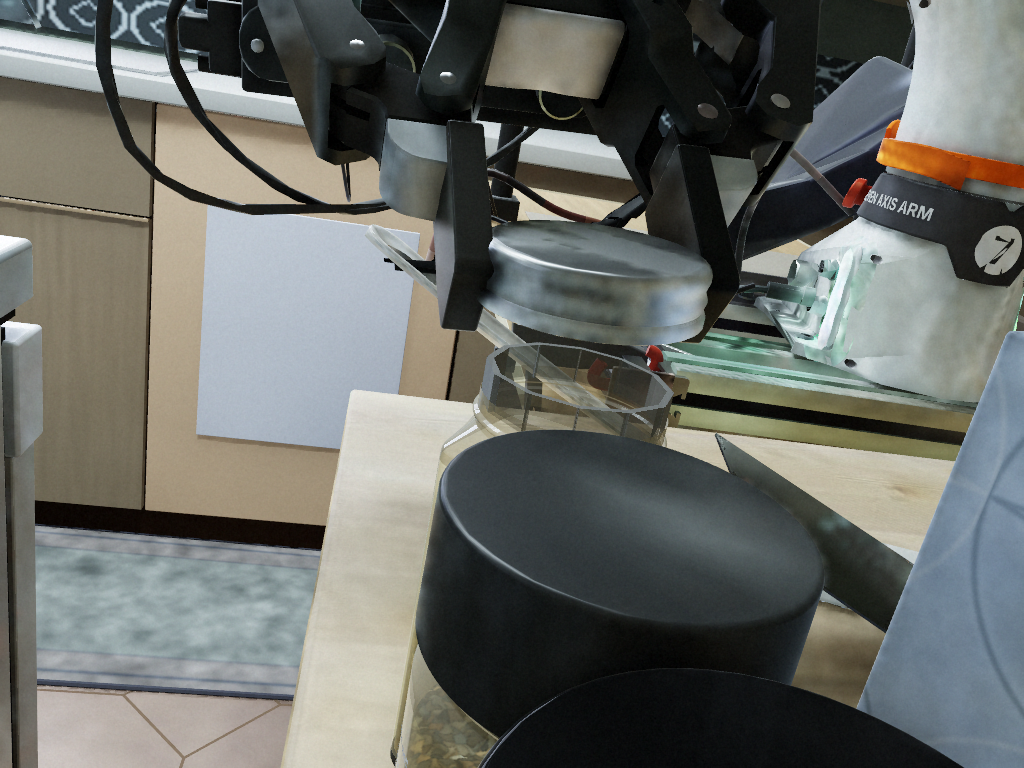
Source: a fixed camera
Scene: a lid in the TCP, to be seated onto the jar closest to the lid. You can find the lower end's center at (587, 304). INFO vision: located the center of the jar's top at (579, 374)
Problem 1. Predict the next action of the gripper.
Tilt the lid's rear end 2.4° right and 2.8° away from the camera, pivoting on its lower end. Move the lid 1 mm right and 4 mm away from the camera. Then guide it straight on.

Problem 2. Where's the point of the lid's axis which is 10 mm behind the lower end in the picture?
(596, 254)

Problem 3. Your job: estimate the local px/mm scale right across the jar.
5.0

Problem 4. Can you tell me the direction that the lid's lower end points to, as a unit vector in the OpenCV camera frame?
[-0.12, 0.92, 0.38]

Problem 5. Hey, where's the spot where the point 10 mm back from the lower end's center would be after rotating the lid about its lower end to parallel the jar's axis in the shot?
(598, 253)

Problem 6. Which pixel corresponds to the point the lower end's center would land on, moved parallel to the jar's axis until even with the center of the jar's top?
(572, 379)
